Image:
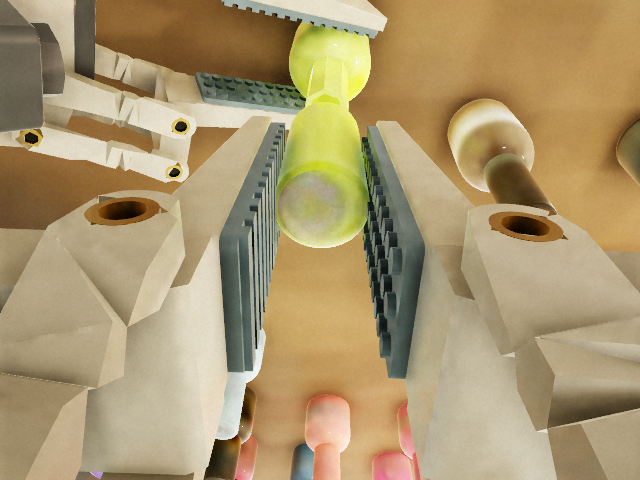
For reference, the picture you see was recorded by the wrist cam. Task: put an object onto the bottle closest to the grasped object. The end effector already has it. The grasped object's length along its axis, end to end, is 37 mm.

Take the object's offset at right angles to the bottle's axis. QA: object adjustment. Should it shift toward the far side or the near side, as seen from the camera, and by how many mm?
Far side, 4.1 mm
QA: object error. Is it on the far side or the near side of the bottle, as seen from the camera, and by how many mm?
Near side, 4.1 mm
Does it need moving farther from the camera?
Yes.
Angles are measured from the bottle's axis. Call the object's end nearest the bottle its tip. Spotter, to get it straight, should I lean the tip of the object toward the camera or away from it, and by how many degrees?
Toward the camera, 4°
